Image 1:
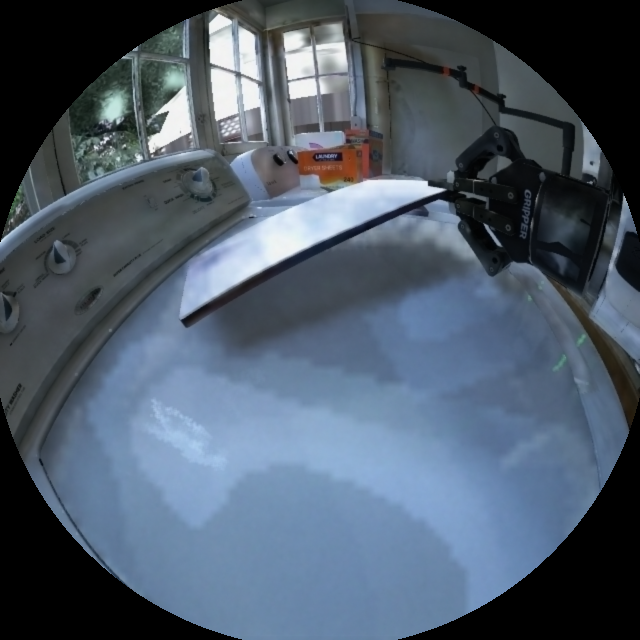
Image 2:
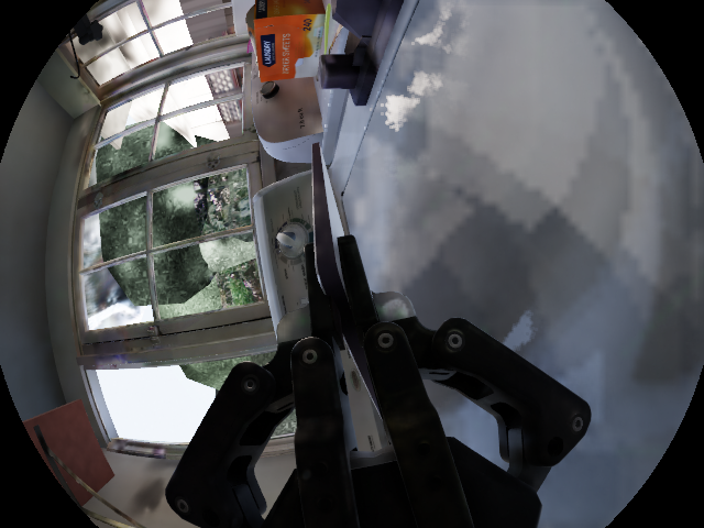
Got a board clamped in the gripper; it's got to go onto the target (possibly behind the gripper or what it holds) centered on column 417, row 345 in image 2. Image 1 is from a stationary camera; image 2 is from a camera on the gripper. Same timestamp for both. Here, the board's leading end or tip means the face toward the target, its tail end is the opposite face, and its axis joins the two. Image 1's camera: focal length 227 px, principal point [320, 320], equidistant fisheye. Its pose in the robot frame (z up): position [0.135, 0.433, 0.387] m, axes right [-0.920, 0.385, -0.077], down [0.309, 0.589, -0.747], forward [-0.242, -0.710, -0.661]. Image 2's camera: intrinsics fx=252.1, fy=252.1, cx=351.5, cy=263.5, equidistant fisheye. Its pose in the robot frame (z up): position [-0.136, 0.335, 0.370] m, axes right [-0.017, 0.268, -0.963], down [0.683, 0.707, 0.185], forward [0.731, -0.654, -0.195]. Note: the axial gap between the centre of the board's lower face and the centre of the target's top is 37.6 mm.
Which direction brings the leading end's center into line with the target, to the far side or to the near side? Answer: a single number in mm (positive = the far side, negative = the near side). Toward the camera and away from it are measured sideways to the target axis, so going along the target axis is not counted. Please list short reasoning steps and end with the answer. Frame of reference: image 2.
Image 2: leading end at [364, 319], target at [417, 345]
Image 1: leading end at [317, 218], target at [329, 268]
Let g be the gap along the axis, d the offset away from image 2's camera, and s the offset downward in image 2
s ≈ -34.9 mm
In image 2 it looks 37.4 mm out along the axis: 0.93 g + 0.36 d + 0.03 s = 37.4
In image 1 it looks -9.0 mm across the axis (right is positive): -1.0 d - 0.02 s = -9.0
Solving: g = 37.6 mm, d = 9.7 mm
So: -9.7

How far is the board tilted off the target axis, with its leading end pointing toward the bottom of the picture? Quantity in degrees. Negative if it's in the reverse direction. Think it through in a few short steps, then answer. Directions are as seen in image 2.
Leading end at [364, 319]
10 mm back along its center line: [353, 322]
If it were straight, that would be at [353, 321]
The difference has a component of 0.2 px toward the top of the picture
At about 1.12 px/mm, that's 0.2 / 1.12 = 0.2 mm
Its tail end leans asin(0.2 / 10) = 1° that way, so its leading end points toward the bottom of the picture
So: 1

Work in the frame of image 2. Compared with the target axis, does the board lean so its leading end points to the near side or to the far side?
Near side
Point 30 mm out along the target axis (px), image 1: [327, 237]
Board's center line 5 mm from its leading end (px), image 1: [315, 214]
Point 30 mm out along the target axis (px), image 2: [385, 355]
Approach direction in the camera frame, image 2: [0.96, -0.18, 0.20]
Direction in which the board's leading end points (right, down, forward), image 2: [0.97, -0.24, -0.02]
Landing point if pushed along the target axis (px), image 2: [403, 309]
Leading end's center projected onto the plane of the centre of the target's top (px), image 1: [320, 252]

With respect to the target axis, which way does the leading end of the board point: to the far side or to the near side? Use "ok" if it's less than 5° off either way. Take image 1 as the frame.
ok
